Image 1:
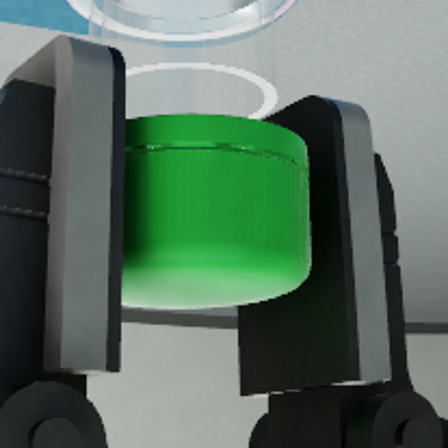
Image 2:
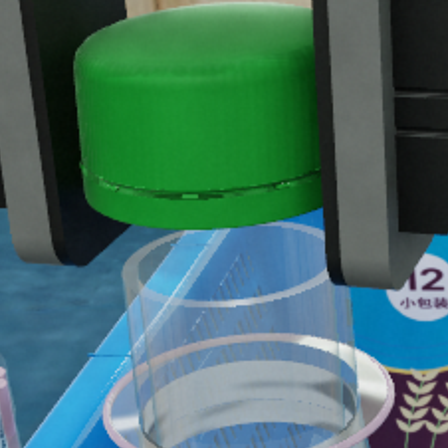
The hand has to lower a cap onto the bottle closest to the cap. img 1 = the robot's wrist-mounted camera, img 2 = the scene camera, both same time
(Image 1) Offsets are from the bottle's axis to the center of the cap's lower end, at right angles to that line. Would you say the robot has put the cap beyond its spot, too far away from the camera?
No
